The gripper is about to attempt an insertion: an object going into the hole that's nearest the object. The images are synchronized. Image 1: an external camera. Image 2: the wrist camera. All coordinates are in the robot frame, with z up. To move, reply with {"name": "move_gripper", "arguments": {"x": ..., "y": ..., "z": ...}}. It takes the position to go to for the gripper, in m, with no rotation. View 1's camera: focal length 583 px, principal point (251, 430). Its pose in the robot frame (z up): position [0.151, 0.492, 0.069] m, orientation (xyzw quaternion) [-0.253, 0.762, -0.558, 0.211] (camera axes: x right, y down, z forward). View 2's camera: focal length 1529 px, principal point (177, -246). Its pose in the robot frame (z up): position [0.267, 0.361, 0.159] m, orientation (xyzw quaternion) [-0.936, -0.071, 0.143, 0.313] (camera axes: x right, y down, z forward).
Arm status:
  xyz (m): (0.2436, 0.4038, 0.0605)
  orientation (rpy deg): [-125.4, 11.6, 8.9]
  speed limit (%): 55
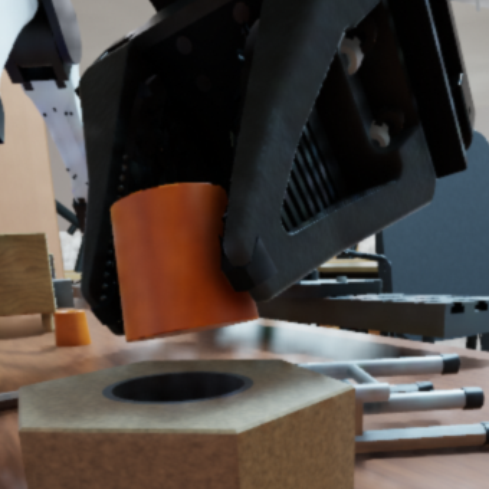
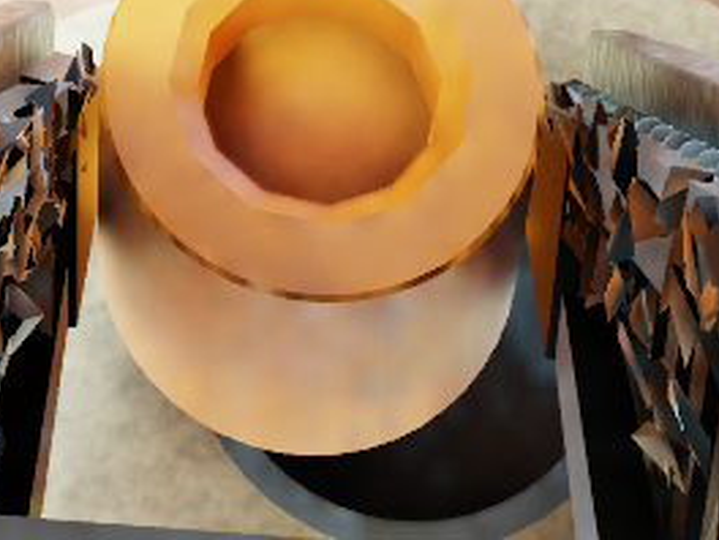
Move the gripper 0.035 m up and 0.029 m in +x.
{"name": "move_gripper", "arguments": {"x": 0.2726, "y": 0.4038, "z": 0.0955}}
